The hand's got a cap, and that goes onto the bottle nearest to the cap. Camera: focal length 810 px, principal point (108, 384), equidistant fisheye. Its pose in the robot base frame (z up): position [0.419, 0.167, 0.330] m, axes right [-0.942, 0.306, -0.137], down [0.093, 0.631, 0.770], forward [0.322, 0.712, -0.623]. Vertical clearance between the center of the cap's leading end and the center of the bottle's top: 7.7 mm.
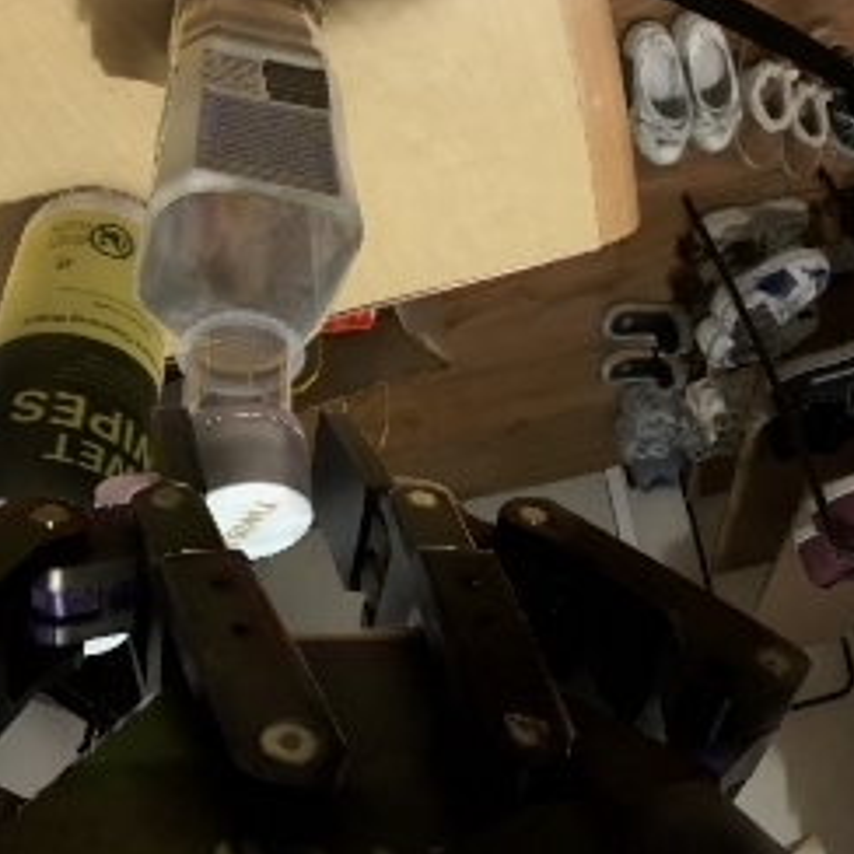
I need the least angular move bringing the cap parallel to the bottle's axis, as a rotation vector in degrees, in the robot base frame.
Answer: [-3, 10, 0]
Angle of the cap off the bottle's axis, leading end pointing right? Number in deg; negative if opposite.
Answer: -8.7
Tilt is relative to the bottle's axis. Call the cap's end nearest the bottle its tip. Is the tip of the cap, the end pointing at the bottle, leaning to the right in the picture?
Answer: No
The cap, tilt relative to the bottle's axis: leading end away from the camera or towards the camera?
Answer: away
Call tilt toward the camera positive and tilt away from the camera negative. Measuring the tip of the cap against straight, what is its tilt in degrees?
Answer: -4.9°
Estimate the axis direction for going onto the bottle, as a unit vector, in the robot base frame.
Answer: [0.00, 0.00, -1.00]
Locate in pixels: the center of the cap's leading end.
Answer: (236, 447)
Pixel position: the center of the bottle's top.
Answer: (237, 421)
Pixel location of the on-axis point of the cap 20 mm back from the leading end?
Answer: (246, 518)
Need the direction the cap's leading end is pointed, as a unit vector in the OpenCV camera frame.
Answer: [-0.01, -0.71, 0.70]
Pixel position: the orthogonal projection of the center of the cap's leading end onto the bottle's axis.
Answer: (235, 448)
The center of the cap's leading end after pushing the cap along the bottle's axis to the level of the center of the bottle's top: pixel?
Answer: (237, 420)
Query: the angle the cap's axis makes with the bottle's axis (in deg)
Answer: 10.0°
